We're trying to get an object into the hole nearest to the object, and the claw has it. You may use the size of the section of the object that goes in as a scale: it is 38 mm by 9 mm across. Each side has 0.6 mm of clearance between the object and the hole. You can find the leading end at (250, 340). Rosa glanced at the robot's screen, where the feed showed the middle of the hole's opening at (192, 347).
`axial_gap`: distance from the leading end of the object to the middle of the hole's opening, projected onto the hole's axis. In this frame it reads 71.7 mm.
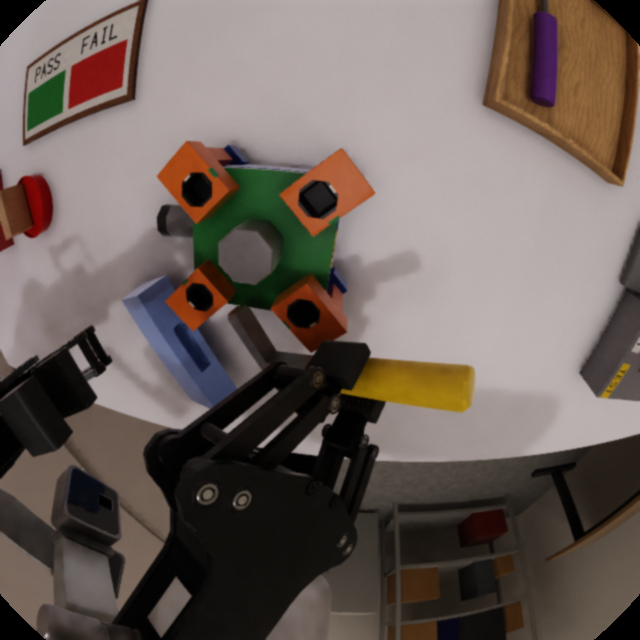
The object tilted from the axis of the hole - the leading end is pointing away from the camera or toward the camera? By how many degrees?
4° away
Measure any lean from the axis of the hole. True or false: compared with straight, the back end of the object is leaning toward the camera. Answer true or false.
true
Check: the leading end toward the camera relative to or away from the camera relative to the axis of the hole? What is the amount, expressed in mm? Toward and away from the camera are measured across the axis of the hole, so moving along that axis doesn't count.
5.4 mm toward
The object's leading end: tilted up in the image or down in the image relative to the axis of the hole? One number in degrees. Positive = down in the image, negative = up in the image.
-1
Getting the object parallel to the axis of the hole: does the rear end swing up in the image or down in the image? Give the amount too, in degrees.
1° up
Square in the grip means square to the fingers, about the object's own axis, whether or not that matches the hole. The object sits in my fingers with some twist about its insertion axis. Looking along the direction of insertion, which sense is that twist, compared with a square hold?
Clockwise
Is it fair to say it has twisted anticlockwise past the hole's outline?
Yes
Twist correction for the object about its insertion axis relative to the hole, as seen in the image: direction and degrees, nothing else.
clockwise 2°
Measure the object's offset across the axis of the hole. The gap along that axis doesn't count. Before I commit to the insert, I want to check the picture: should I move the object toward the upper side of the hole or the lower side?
Move it toward the lower side in the picture.
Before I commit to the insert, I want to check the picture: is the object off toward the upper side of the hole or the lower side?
It's off toward the upper side in the picture.
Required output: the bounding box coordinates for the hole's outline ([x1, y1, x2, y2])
[173, 321, 210, 371]
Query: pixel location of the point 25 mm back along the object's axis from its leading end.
(283, 343)
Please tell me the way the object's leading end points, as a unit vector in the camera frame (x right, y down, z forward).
[-0.75, 0.00, 0.66]
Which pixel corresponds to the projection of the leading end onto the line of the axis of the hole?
(257, 356)
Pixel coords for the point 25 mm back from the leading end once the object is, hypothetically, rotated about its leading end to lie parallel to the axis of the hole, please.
(286, 342)
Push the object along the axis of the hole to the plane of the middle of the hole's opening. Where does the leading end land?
(186, 335)
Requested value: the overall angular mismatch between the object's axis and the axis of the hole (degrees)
4
